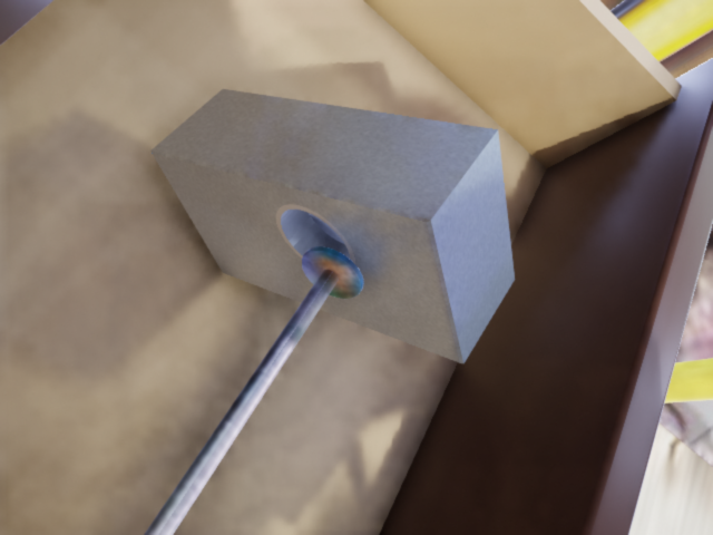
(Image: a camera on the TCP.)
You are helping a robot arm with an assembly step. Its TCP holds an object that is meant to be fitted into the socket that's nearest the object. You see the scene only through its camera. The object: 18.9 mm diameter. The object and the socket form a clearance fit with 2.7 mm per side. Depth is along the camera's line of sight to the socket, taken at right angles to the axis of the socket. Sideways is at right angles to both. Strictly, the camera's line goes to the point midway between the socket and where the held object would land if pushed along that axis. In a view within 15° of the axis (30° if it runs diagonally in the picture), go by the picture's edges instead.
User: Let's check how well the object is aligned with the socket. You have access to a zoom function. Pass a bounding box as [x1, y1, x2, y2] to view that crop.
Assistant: [90, 125, 500, 535]
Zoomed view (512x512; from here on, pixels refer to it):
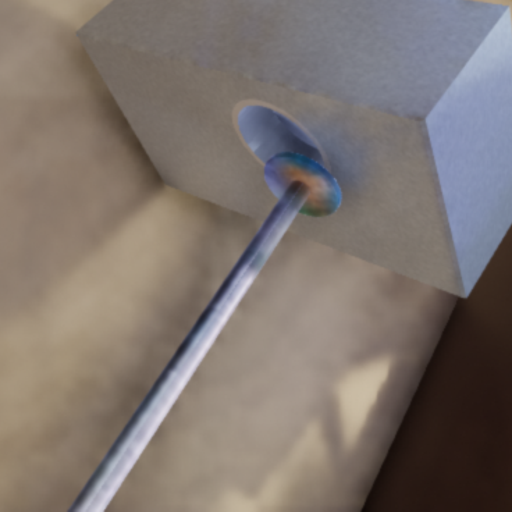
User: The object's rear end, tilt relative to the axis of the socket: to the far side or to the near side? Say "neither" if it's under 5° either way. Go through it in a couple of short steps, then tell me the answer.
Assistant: If it were straight, the object would be seen about 63° from end-on
It's seen about 56° from end-on
Its rear end leans 63 - 56 = 7° to the near side, so its leading end points to the far side
So: near side
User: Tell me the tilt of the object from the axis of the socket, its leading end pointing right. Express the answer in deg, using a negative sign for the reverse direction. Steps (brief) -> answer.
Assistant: Leading end at (304, 182)
50 mm back along its center line: (181, 366)
If it were straight, that would be at (159, 361)
The difference has a component of 19.5 px right
At about 5.26 px/mm, that's 19.5 / 5.26 = 3.7 mm
Its rear end leans asin(3.7 / 50) = 4° that way, so its leading end points left
So: -4
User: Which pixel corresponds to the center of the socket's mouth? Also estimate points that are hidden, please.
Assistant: (280, 146)
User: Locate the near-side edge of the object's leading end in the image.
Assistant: (320, 163)
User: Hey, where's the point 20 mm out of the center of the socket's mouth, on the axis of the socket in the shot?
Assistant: (227, 207)
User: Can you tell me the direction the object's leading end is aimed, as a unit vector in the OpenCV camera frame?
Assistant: [0.44, -0.68, 0.58]
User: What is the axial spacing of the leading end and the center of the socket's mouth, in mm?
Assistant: 4.9
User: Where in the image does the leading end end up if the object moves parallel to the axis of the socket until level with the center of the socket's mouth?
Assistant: (316, 167)
